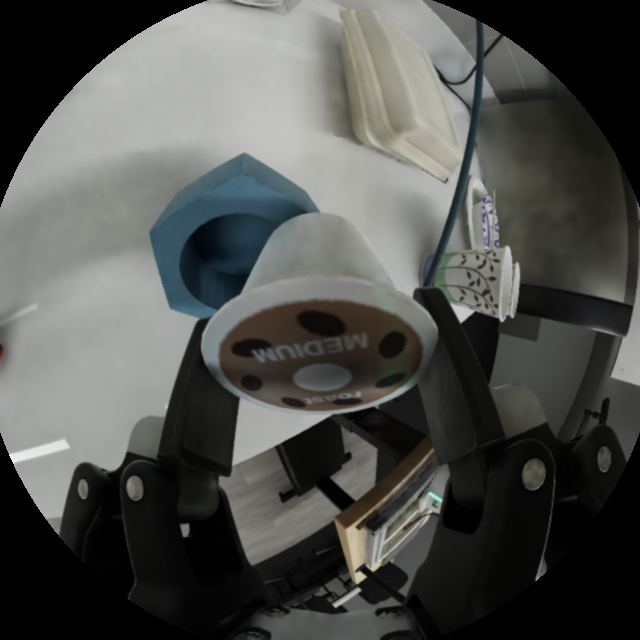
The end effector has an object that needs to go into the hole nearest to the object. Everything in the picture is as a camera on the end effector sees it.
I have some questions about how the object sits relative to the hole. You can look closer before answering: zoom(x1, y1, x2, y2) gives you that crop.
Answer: zoom(160, 70, 530, 440)
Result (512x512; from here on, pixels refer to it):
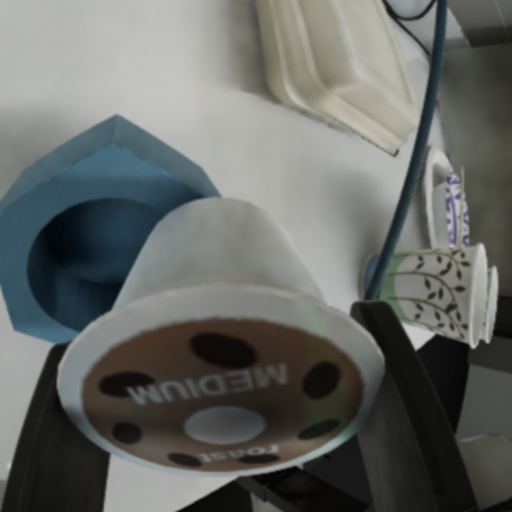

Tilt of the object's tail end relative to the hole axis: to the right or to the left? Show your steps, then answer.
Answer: Leading end at [218, 263]
30 mm back along its center line: [221, 354]
If it were straight, that would be at [258, 355]
The difference has a component of 36.8 px to the left
At about 5.33 px/mm, that's 36.8 / 5.33 = 6.9 mm
Its tail end leans asin(6.9 / 30) = 13° that way, so its leading end points to the right
Answer: left

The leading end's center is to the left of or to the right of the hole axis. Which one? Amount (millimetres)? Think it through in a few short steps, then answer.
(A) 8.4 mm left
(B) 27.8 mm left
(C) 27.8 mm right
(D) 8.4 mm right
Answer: Leading end at [218, 263], hole at [110, 277]
Gap along the axis ≈ 5.8 mm
Pushed straight in, it lands at [212, 251]
Its miss has a component of 106.9 px to the right
Scale that way ≈ 3.84 px/mm
Offset = 106.9 / 3.84 = 27.8 mm
Answer: C

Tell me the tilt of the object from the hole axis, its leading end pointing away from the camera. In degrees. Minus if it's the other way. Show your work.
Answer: If it were straight, the object would be seen about 38° from end-on
It's seen about 33° from end-on
Its tail end leans 38 - 33 = 5° nearer to the camera, so its leading end points further from the camera
Answer: +5
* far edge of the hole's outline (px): [130, 333]
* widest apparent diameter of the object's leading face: 146 px
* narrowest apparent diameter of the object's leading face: 122 px
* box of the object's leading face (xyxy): [145, 195, 291, 317]
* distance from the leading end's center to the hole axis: 27.8 mm
